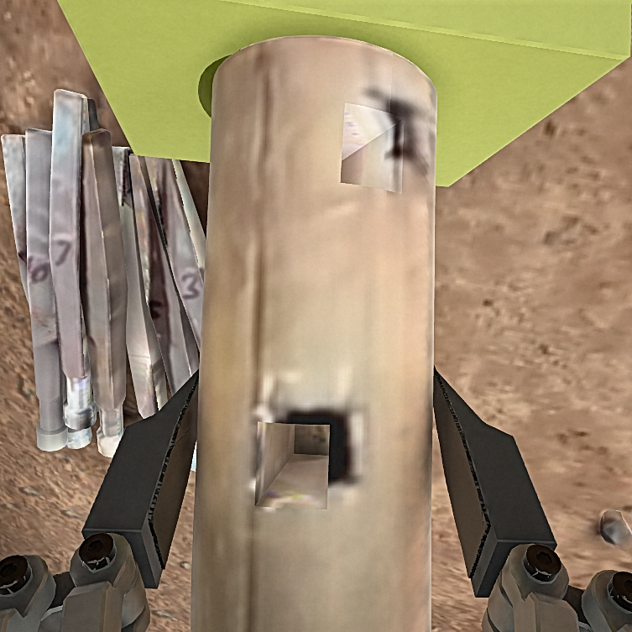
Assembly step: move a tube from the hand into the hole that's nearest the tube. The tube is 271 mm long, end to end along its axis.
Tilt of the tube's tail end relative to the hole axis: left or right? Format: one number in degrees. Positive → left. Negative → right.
-1
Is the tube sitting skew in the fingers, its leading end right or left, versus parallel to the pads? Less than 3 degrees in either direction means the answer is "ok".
ok
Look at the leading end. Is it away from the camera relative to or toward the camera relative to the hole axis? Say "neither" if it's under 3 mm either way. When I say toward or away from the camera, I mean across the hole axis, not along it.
Toward
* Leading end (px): (320, 97)
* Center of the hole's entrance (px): (297, 110)
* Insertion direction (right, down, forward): [0.05, -1.00, 0.05]
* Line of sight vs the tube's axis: 64 degrees
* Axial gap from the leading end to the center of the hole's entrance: 2.7 mm
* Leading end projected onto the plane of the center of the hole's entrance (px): (321, 88)
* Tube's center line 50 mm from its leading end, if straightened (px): (311, 270)
